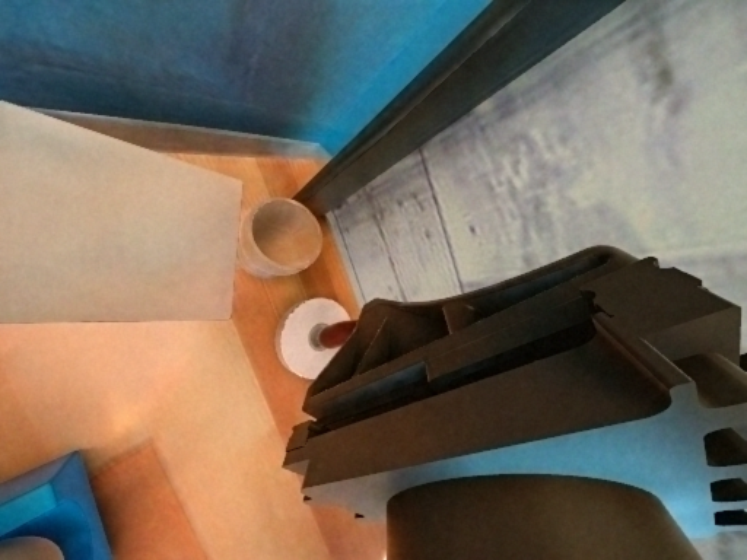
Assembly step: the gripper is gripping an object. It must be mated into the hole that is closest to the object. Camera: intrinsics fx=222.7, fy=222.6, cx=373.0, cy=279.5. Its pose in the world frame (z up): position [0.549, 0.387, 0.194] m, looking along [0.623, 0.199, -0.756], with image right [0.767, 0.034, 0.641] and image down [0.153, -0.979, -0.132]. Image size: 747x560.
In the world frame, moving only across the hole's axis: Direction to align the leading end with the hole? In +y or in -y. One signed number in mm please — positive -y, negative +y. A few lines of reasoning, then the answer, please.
Move down in the image ≈ -0.8 mm, along [-0.13, -0.99, 0.00]
Move away from the camera ≈ 2.0 mm, along [0.99, -0.13, 0.00]
y: -0.8 × -0.99 + 2.0 × -0.13 = 0.5 mm
Answer: -0.5

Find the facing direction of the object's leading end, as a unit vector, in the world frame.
[-0.13, -0.24, -0.96]

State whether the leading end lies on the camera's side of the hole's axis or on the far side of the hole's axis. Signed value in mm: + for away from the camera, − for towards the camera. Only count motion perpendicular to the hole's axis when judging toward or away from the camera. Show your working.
Leading end at (325, 338), hole at (321, 337)
Gap along the axis ≈ 11.6 mm
Pushed straight in, it lands at (319, 337)
Its miss has a component of 2.1 px towards the camera
Scale that way ≈ 1.07 px/mm
Offset = 2.1 / 1.07 = 2.0 mm
Answer: -2.0

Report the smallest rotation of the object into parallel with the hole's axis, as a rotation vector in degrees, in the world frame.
[14, -8, 0]

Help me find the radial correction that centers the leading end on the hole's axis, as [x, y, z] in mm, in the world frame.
[2.1, 0.6, 0.0]

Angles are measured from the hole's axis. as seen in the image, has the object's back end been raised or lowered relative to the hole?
it's been raised.

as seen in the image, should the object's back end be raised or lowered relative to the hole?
it should be lowered.
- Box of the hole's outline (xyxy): [310, 325, 331, 348]
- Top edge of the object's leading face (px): (326, 328)
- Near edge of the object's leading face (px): (316, 337)
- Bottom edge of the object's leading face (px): (325, 349)
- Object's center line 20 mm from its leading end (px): (341, 333)
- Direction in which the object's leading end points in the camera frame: [-0.73, 0.34, 0.60]
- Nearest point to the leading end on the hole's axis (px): (327, 337)
